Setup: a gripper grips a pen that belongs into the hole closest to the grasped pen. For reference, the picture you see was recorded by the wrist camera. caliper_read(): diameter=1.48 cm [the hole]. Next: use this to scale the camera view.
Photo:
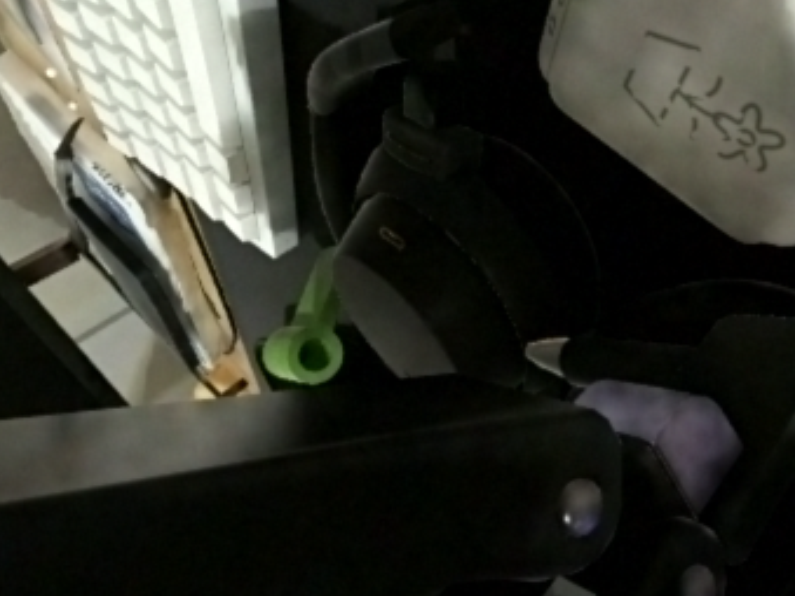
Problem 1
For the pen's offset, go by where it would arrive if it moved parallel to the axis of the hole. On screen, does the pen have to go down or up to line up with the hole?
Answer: Down
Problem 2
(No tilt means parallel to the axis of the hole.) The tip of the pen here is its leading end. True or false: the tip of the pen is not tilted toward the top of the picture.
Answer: False
